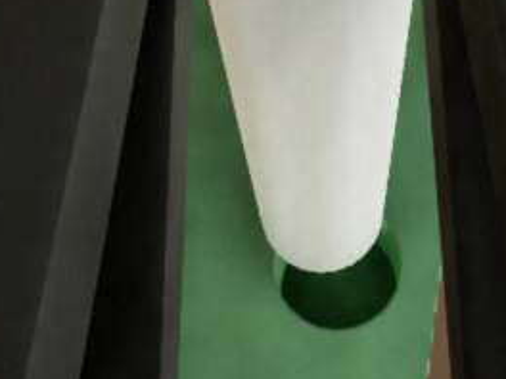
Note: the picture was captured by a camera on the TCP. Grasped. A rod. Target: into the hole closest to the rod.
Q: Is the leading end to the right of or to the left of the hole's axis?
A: Left
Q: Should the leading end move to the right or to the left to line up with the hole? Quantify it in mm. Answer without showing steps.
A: 2.2 mm right
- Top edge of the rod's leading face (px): [323, 151]
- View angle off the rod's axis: 13°
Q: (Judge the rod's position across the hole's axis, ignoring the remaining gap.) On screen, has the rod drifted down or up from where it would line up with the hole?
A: Up
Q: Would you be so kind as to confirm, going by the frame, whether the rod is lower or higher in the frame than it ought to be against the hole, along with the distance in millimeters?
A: Higher, 6.6 mm
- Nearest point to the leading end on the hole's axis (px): [337, 258]
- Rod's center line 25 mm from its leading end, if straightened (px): [317, 169]
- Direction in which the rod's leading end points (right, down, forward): [-0.02, 0.41, 0.91]
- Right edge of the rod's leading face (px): [383, 211]
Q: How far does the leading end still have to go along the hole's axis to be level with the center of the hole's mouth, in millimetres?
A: Can't tell exactly when looking along the axis: probably 0 to 8 mm. A look from the side would help.
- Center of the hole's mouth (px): [337, 263]
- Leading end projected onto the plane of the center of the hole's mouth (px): [322, 217]
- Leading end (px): [322, 211]
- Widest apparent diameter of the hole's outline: 130 px
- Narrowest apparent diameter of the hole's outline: 128 px
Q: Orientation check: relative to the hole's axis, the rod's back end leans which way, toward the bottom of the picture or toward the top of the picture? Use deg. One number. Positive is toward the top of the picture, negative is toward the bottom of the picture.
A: 1
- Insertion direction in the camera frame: [-0.01, 0.39, 0.92]
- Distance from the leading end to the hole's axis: 7.0 mm
